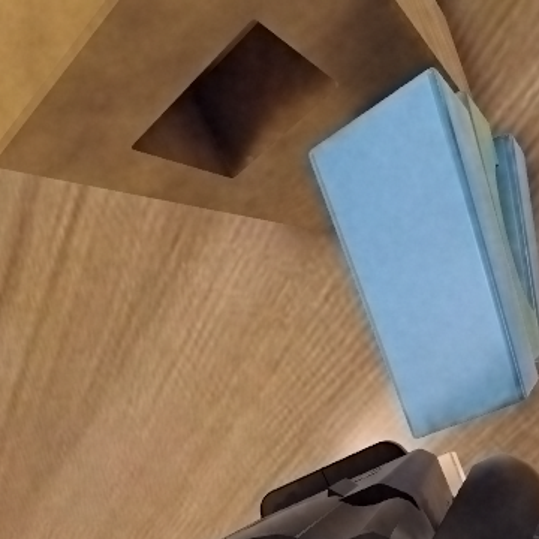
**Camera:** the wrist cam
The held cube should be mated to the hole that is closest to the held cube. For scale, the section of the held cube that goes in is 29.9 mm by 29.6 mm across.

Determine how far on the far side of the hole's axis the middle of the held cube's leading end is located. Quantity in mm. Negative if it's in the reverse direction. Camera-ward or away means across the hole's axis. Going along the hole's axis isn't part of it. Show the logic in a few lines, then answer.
Leading end at x=400, y=475, hole at x=241, y=114
Gap along the axis ≈ 80.6 mm
Pushed straight in, it lands at x=226, y=116
Its miss has a component of 6.0 px toward the camera
Scale that way ≈ 2.87 px/mm
Offset = 6.0 / 2.87 = 2.1 mm
=> -2.1
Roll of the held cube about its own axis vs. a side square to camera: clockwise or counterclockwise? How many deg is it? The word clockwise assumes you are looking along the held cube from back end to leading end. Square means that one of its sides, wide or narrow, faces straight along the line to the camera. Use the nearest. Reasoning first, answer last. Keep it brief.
Across its leading end, its midline runs from x=350, y=499 to x=452, y=450
Square to the camera, that would run from x=348, y=499 to x=452, y=451
So it's rolled about 8° counterclockwise
=> Counterclockwise, 8 deg
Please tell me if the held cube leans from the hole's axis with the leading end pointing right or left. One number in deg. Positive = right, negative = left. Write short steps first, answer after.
Leading end at x=400, y=475
10 mm back along its center line: x=416, y=511
If it were straight, that would be at x=417, y=510
The difference has a component of 0.7 px left
At about 3.83 px/mm, that's 0.7 / 3.83 = 0.2 mm
Its back end leans asin(0.2 / 10) = 1° that way, so its leading end points right
=> 1
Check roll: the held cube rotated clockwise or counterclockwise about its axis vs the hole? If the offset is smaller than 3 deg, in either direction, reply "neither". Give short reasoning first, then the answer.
Across its leading end, its midline runs from x=350, y=499 to x=452, y=450
Matched to the hole, that would run from x=355, y=496 to x=449, y=451
So it's rolled about 17° clockwise
=> Clockwise
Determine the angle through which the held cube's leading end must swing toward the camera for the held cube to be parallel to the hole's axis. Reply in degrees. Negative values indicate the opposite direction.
9
